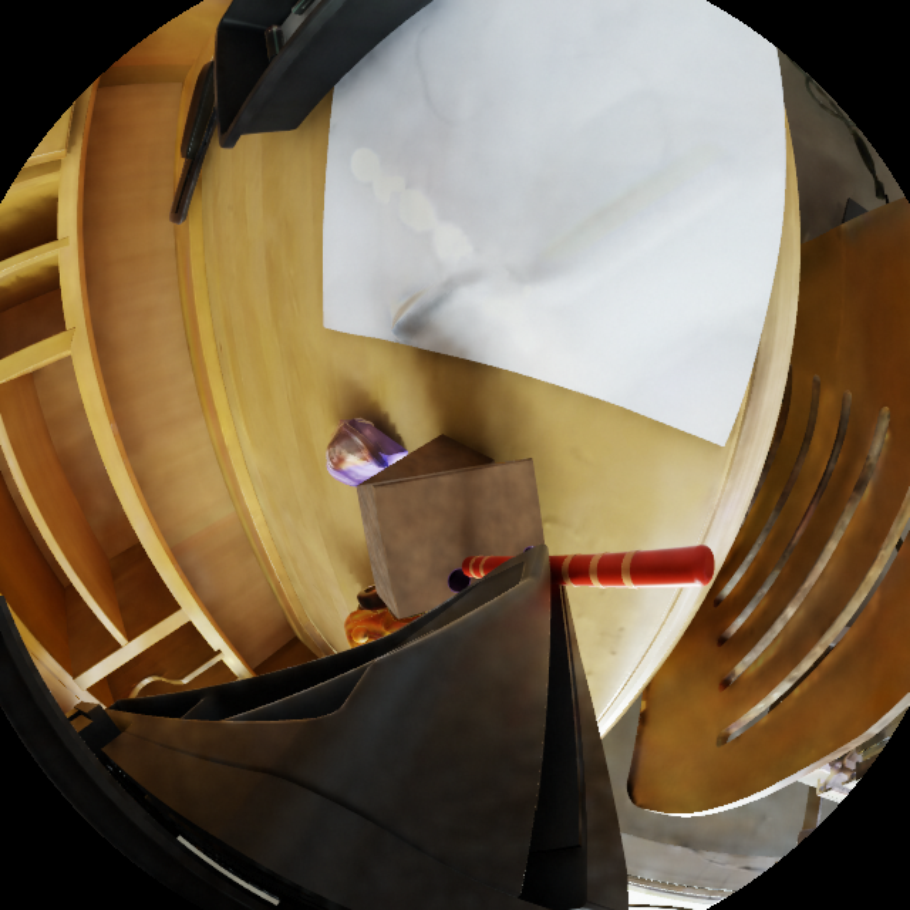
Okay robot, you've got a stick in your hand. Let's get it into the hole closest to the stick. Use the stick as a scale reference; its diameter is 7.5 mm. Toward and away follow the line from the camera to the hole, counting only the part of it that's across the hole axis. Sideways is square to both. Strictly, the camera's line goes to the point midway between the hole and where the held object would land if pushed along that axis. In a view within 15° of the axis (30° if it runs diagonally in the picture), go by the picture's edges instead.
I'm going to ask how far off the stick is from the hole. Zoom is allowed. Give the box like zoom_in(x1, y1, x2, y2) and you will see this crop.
zoom_in(410, 500, 560, 650)
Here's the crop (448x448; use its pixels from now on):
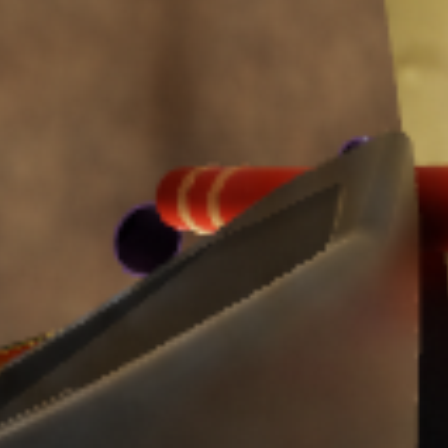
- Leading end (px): [178, 197]
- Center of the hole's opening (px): [148, 240]
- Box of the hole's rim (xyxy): [115, 205, 180, 274]
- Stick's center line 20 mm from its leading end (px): [270, 202]
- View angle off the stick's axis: 28 deg
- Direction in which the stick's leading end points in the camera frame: [-0.43, 0.24, 0.87]
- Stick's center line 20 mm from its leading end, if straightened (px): [268, 234]
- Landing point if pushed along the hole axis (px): [169, 194]
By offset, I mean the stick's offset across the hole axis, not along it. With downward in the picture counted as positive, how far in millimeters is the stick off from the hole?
-6.0 mm
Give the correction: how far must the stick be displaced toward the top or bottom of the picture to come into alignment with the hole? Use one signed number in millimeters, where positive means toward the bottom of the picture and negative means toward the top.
+6.0 mm
